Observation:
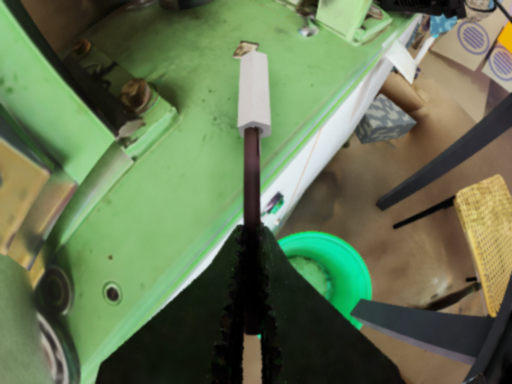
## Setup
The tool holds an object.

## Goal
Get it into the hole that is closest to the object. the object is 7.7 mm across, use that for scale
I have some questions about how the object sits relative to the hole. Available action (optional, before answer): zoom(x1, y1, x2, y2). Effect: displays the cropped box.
zoom(190, 90, 300, 200)
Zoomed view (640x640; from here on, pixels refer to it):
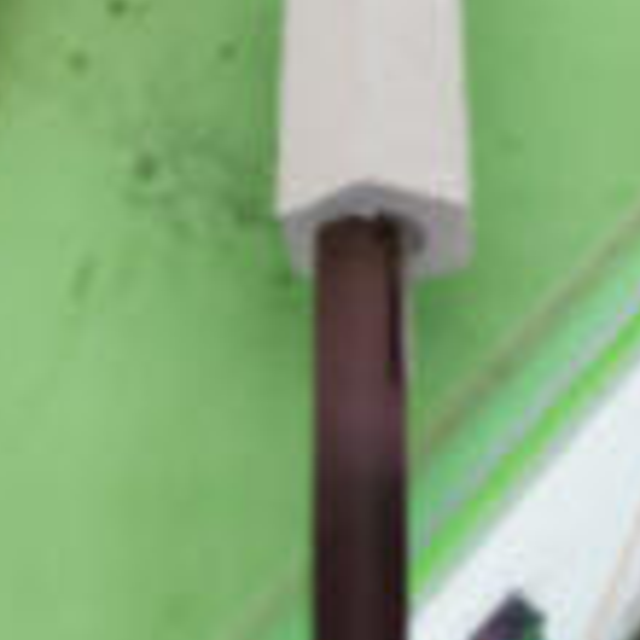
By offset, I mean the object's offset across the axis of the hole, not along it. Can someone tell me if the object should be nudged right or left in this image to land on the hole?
It should be nudged right.
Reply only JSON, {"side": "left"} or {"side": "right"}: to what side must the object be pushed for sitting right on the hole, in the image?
{"side": "right"}
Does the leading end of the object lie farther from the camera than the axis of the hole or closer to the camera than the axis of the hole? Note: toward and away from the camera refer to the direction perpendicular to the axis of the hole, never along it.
closer
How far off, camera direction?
3.8 mm too close to the camera.
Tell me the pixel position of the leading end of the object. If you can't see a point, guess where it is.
(358, 237)
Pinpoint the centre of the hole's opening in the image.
(377, 239)
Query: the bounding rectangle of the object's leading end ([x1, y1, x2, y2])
[313, 215, 404, 259]
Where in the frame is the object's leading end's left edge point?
(312, 238)
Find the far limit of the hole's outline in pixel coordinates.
(377, 265)
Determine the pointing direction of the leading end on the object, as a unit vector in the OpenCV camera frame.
[-0.01, -0.97, 0.26]
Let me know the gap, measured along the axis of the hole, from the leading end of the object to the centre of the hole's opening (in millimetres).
2.3
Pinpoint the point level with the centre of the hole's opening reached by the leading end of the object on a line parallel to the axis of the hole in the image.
(358, 215)
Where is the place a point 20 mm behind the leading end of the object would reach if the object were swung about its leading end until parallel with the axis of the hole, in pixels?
(358, 452)
